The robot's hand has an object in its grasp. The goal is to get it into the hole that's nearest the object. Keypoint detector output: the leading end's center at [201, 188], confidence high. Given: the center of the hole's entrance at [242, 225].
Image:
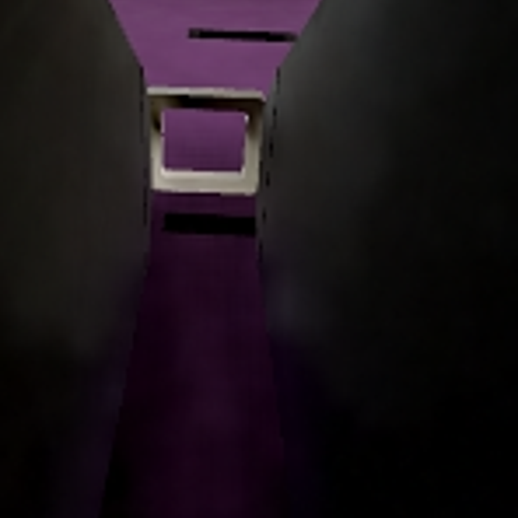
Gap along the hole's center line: 3.1 mm

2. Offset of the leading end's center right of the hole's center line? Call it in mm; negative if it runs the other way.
-5.1

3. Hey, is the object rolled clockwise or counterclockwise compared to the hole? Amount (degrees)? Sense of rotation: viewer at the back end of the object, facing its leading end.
Counterclockwise, 1°
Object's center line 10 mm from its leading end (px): [204, 117]
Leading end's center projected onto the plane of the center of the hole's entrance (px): [201, 208]
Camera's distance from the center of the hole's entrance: 9.8 cm

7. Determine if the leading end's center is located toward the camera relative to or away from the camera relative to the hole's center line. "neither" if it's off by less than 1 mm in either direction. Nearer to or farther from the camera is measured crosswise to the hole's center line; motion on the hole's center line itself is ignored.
Away

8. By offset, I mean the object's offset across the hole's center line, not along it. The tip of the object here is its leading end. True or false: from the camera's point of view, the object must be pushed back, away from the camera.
False
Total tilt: 2°
